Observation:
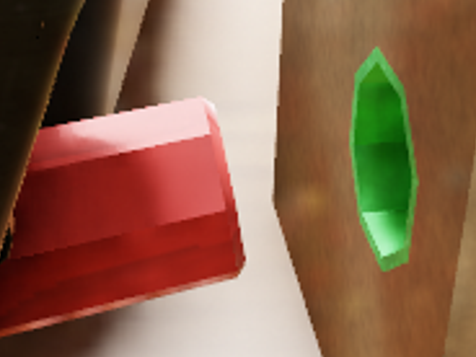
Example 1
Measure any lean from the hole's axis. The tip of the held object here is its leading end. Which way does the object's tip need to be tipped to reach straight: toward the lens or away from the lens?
Away from the lens, by 6°.
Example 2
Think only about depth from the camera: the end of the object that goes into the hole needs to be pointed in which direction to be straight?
Away from the camera
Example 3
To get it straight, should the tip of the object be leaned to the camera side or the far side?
Lean it 6° to the far side.
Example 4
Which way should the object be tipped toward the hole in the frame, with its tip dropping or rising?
dropping
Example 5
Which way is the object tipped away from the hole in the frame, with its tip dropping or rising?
rising
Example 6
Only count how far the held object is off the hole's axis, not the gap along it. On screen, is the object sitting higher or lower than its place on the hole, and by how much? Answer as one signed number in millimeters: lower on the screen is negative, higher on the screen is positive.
-1.1 mm
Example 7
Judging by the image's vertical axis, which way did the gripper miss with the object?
Down
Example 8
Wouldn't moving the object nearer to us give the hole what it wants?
No
